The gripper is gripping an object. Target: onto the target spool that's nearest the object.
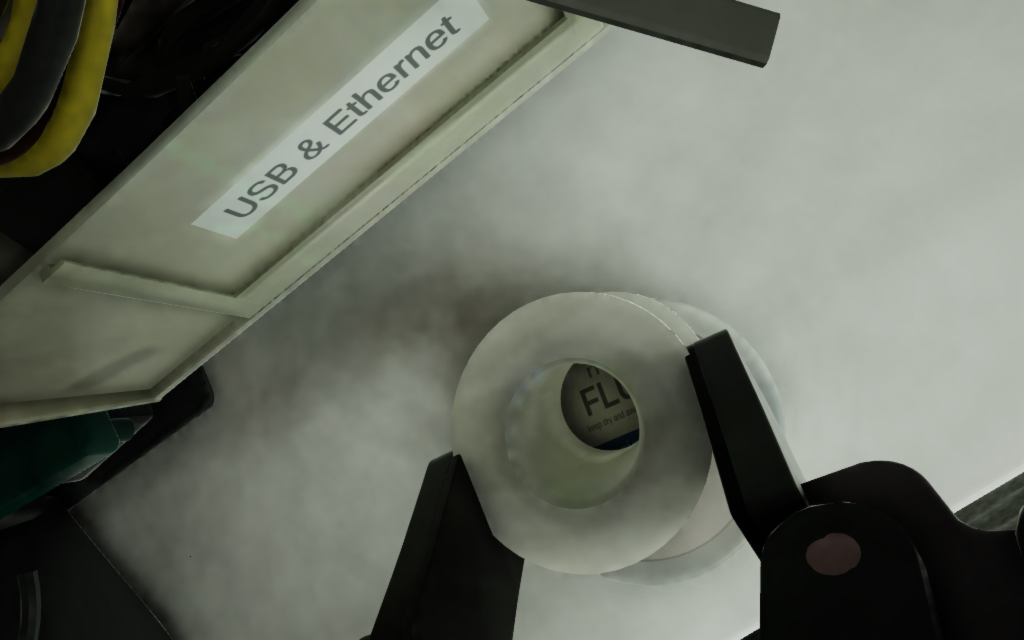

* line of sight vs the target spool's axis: 9.3°
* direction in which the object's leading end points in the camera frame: [0.35, -0.02, 0.94]
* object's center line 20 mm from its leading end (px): (585, 414)
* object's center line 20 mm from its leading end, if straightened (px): (587, 401)
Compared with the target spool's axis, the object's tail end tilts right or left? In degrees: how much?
1.2° left
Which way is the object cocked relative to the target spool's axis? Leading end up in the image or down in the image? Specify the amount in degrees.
6.6° up
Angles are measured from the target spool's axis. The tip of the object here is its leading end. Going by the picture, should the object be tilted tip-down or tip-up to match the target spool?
tip-down
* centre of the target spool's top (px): (638, 438)
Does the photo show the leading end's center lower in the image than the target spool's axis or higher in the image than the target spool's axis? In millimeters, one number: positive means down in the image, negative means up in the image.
-8
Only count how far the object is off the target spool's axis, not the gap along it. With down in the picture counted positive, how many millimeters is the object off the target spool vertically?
-8 mm
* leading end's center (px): (608, 398)
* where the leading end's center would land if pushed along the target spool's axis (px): (612, 398)
